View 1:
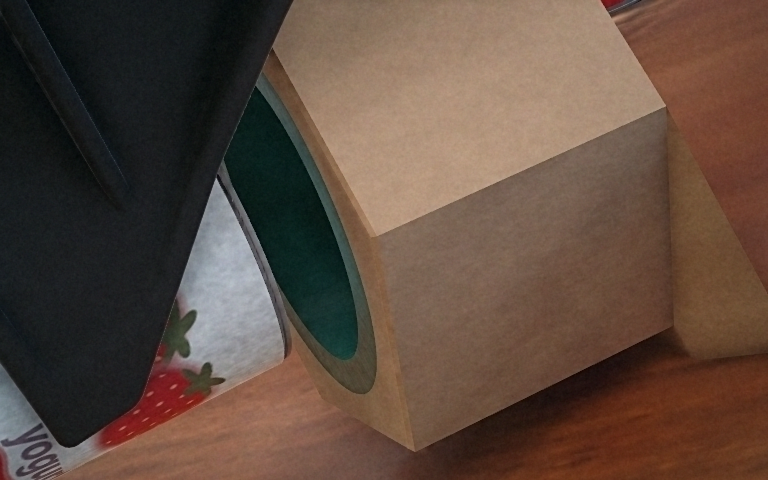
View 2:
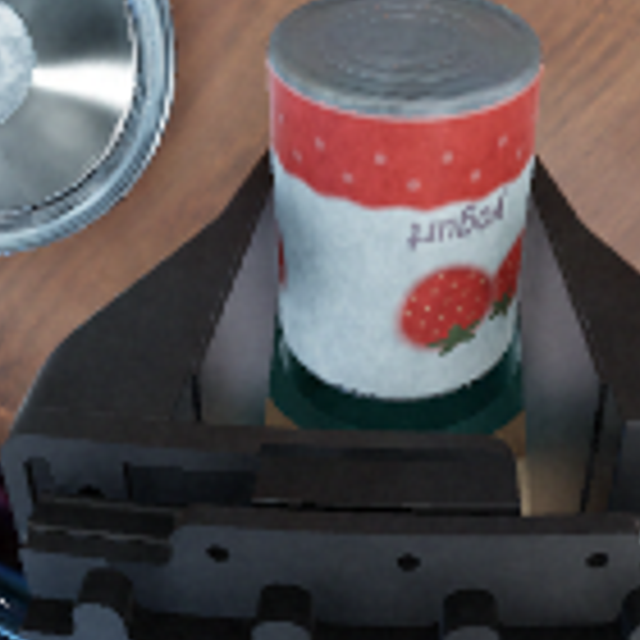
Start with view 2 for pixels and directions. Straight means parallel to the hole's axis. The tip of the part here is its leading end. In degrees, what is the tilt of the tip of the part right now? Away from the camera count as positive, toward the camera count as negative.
-3.2°
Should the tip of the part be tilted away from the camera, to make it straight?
Yes
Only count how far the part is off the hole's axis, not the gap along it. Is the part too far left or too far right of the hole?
left
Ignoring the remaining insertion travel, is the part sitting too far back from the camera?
No.
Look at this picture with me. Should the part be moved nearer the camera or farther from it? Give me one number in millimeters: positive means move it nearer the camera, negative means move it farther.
-3.0 mm
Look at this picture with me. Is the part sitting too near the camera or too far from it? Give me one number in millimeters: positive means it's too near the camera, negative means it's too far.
+3.0 mm
